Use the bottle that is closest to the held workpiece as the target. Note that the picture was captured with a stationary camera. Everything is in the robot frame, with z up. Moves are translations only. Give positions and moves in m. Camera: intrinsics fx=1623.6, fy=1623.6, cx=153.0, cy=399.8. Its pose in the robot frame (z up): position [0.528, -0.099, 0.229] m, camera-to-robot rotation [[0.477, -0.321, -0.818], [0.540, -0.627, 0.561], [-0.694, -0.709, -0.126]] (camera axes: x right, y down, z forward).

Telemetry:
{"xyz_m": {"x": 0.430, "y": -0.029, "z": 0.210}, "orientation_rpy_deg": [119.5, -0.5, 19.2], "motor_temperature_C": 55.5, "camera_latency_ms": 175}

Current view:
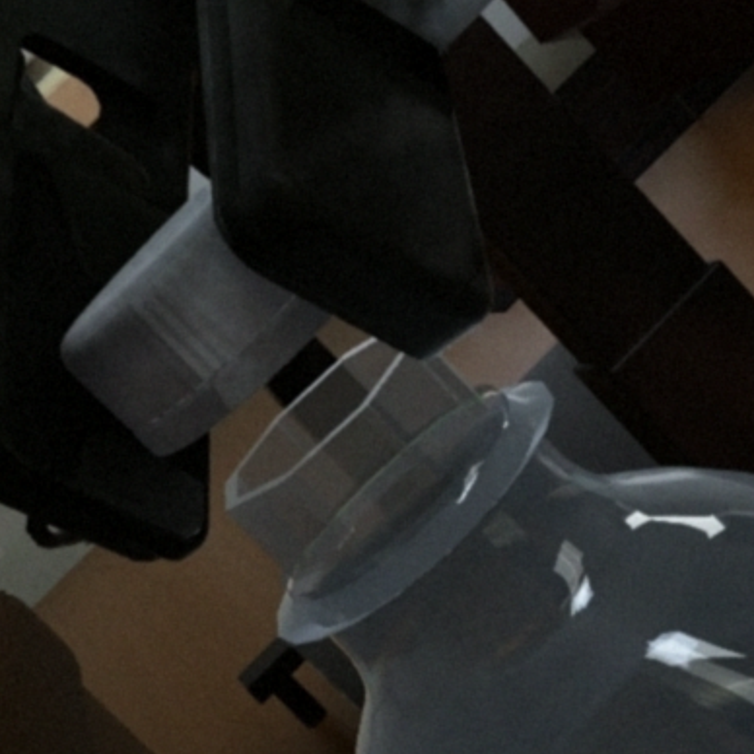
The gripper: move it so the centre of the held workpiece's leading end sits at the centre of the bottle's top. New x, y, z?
{"x": 0.425, "y": -0.028, "z": 0.202}
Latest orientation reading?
[119.5, -0.5, 19.2]
